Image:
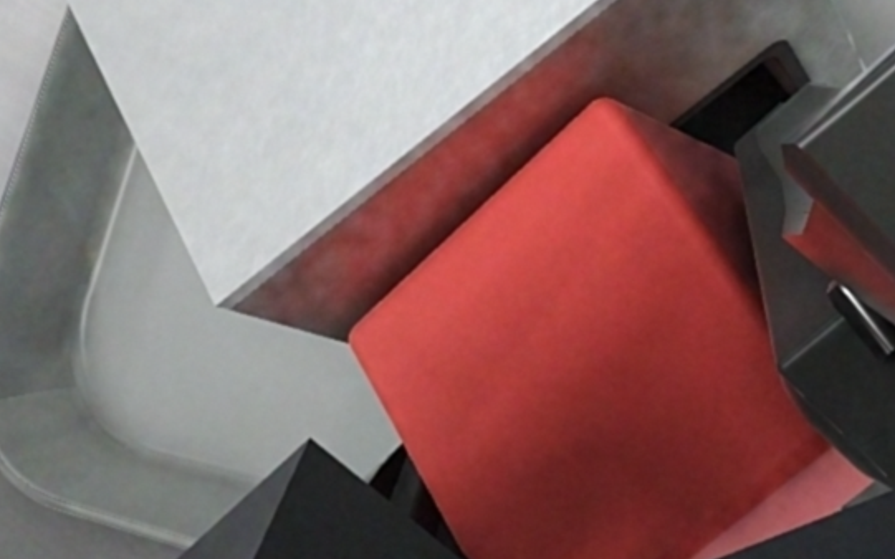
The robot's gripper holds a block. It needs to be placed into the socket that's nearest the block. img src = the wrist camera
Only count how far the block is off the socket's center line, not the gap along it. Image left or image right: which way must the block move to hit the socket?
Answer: Image right
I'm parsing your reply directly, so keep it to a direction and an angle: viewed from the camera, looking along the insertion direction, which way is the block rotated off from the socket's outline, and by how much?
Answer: counterclockwise 9°
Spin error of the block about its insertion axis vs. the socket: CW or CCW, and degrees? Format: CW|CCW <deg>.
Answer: CCW 9
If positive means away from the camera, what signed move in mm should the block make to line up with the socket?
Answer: +14.6 mm
